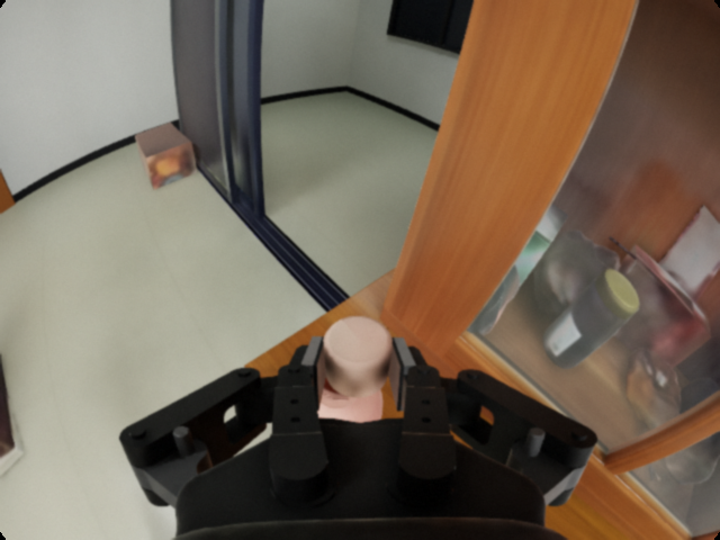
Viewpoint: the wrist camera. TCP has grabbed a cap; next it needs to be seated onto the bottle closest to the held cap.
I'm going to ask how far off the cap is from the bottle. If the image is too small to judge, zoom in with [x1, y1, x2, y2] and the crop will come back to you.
[250, 290, 400, 440]
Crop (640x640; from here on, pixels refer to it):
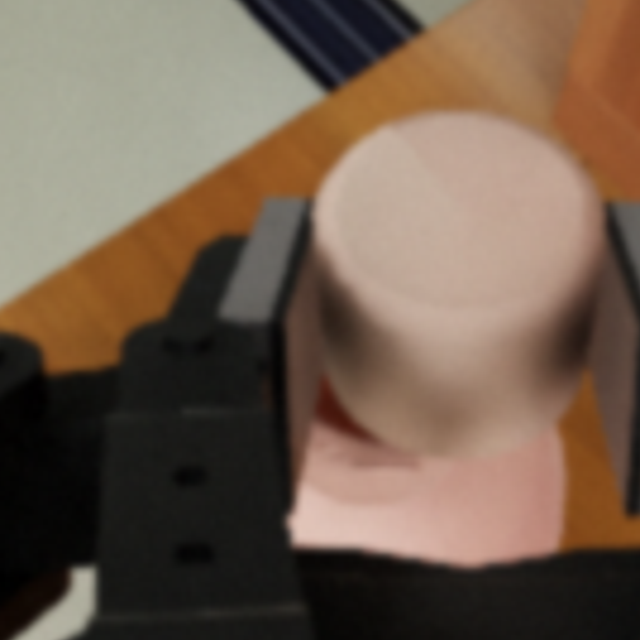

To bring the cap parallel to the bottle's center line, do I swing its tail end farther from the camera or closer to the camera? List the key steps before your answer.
If it were straight, the cap would be seen about 25° from end-on
It's seen about 33° from end-on
Its tail end leans 33 - 25 = 8° farther from the camera, so its bottom points closer to the camera
So: closer

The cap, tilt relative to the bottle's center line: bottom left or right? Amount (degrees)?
8° right

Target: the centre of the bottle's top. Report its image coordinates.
(381, 351)

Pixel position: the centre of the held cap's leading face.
(455, 344)

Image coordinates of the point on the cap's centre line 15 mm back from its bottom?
(458, 274)

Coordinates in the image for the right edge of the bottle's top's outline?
(489, 380)

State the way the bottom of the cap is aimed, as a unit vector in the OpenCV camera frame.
[-0.03, 0.79, 0.61]

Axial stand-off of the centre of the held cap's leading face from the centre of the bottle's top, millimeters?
10.5 mm

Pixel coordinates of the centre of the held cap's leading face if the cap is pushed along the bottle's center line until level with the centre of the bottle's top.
(445, 374)

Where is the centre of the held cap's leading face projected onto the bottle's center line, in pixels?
(387, 319)

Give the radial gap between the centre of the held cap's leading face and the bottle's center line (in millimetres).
9.2
